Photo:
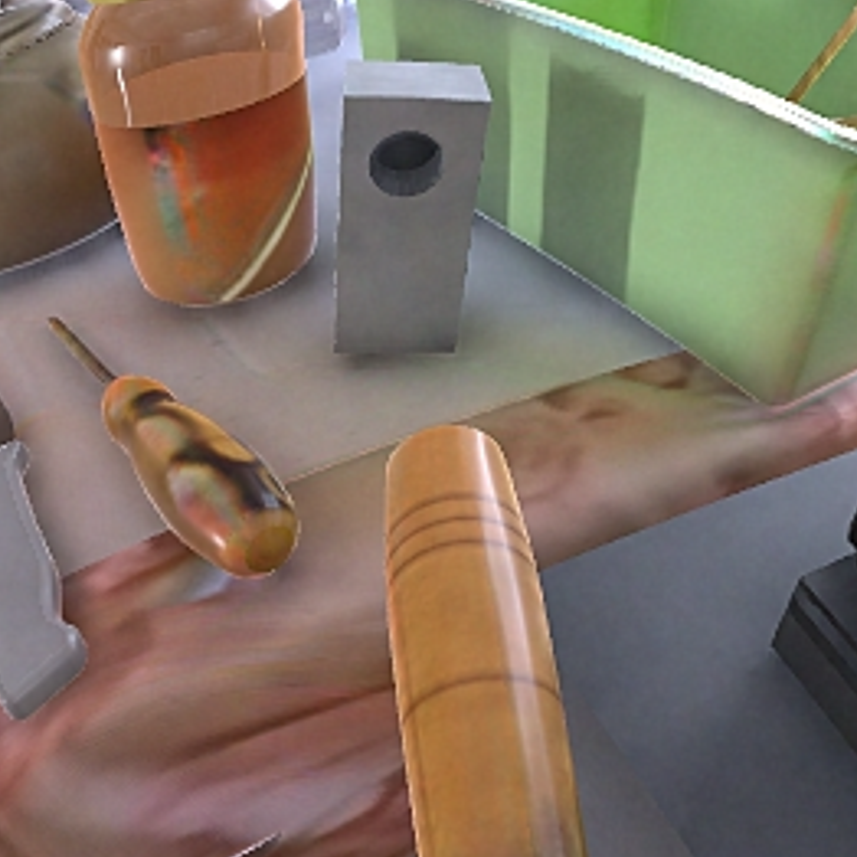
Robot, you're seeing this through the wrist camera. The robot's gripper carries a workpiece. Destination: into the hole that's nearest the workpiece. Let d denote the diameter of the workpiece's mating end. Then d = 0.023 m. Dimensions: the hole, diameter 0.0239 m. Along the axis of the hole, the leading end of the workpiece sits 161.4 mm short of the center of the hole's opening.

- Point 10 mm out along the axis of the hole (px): (408, 177)
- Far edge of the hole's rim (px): (410, 196)

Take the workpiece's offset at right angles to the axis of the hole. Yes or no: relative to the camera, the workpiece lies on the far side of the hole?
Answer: No

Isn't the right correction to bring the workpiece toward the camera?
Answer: No
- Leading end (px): (445, 470)
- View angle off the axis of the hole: 24°
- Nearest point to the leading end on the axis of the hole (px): (450, 525)
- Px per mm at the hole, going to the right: 3.2
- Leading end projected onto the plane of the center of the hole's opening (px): (403, 125)
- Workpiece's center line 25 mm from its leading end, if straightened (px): (460, 580)

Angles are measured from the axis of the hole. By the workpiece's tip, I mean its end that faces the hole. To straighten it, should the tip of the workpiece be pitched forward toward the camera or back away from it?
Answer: The tip should be pitched forward toward the camera.

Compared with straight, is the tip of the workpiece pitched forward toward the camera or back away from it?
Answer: The tip is pitched back away from the camera.
